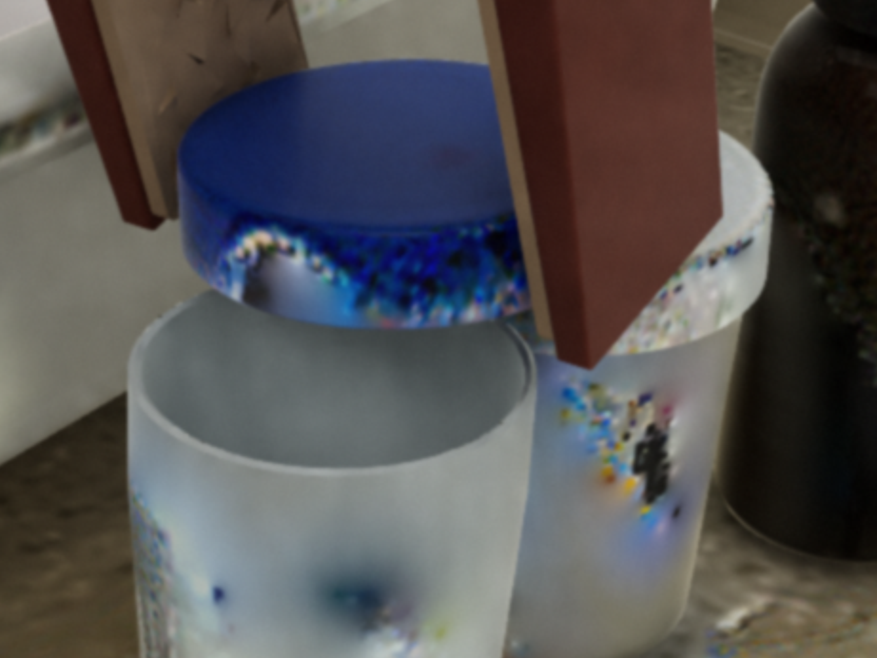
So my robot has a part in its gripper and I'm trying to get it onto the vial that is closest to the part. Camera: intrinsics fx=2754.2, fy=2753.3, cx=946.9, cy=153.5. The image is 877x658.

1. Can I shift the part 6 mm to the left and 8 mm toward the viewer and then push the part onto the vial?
Not yet. Swing the part's top 4.1° to the right and 2.2° toward the viewer, pivoting on its lower end. Then make that move, and slide it straight on.
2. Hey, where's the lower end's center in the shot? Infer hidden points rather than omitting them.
(405, 230)
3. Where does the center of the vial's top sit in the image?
(336, 363)
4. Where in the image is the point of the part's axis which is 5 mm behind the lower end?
(404, 181)
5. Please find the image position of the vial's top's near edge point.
(328, 473)
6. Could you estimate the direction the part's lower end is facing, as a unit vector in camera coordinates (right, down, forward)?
[-0.06, 0.91, 0.40]
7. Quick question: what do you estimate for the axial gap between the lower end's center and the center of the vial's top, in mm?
10 mm
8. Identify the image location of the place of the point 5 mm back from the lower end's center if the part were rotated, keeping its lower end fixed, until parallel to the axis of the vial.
(408, 182)
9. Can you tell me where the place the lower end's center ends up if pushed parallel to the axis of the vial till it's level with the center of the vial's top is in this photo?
(400, 322)
